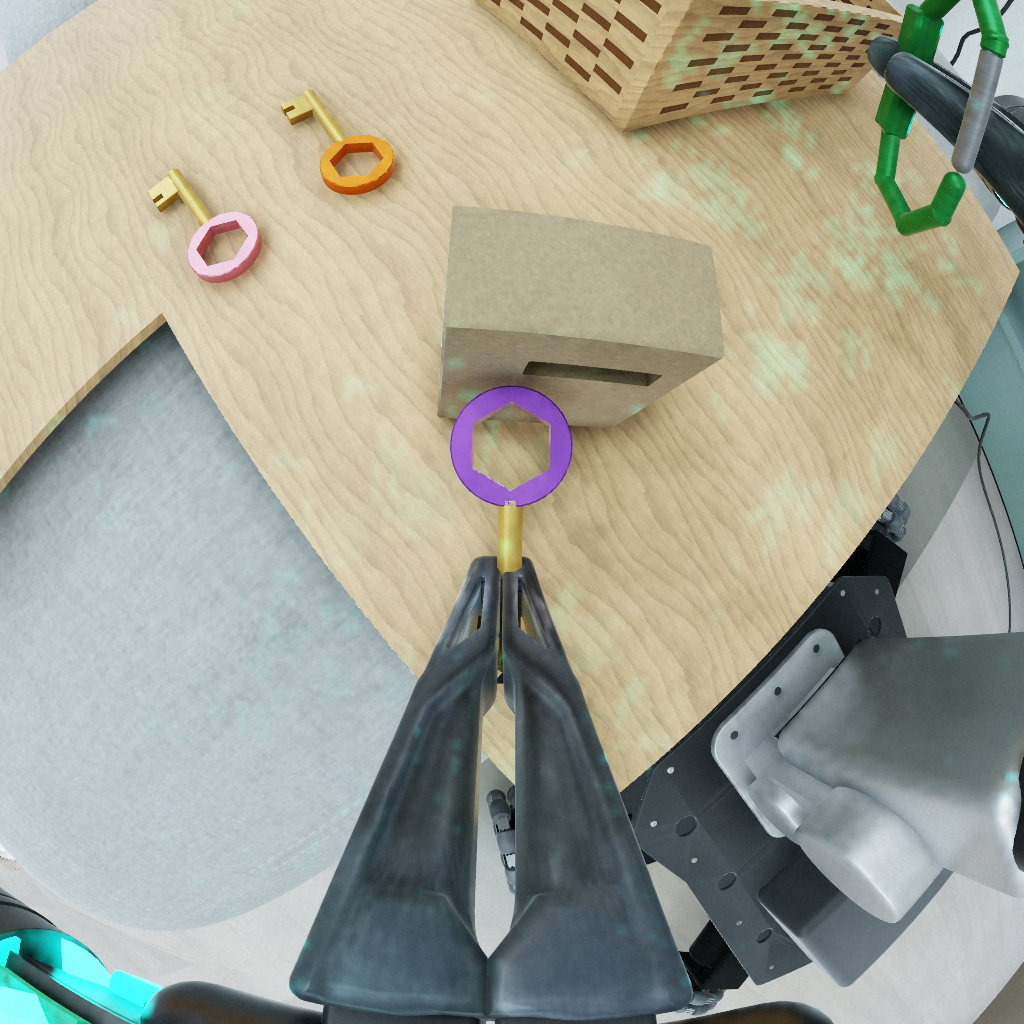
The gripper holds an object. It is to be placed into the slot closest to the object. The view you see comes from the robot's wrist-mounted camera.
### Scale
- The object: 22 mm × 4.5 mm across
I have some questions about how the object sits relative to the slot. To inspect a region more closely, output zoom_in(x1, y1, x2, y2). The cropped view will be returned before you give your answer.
zoom_in(270, 250, 720, 700)
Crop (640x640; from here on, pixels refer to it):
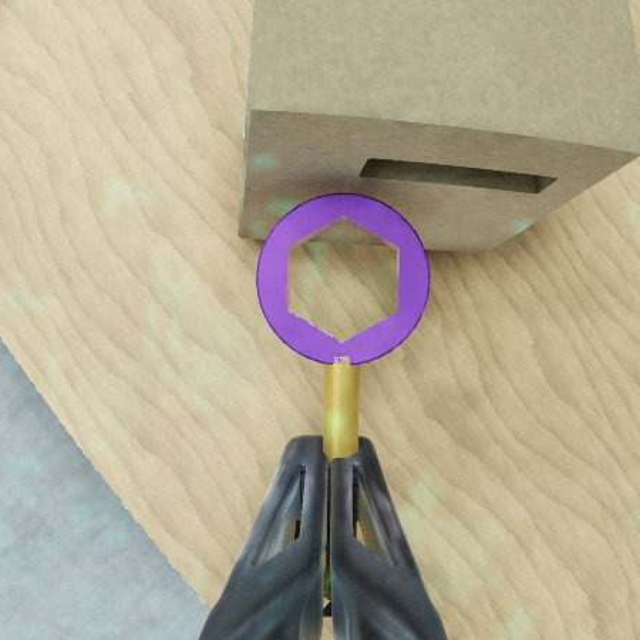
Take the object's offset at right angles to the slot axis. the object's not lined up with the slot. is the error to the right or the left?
to the left
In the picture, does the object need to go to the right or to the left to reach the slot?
It needs to go to the right.
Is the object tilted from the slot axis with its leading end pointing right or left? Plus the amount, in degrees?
0°
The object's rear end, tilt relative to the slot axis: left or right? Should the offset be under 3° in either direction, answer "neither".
neither
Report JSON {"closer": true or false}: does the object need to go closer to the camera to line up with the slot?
{"closer": true}
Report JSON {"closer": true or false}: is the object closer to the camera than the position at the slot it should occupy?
{"closer": false}
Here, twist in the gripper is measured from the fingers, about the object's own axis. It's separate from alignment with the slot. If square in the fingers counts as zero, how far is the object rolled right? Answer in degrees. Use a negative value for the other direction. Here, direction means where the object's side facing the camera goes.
-1
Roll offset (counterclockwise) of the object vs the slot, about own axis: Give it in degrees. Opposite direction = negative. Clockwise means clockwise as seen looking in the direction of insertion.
10
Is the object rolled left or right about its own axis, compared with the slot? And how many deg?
10° left
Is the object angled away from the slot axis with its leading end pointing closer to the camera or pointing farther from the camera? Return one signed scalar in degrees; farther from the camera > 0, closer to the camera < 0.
-7
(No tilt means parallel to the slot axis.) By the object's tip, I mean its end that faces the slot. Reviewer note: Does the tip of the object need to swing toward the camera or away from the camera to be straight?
The tip needs to swing 7° away from the camera.
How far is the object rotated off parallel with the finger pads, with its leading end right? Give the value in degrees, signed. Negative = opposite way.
0
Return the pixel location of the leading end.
(345, 195)
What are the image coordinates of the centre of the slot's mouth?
(459, 176)
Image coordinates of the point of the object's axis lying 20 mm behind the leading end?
(341, 350)
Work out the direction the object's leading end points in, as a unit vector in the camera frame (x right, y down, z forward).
[0.02, -1.00, -0.05]
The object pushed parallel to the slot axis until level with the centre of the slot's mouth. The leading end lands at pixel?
(345, 181)
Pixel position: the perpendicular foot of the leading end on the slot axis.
(459, 190)
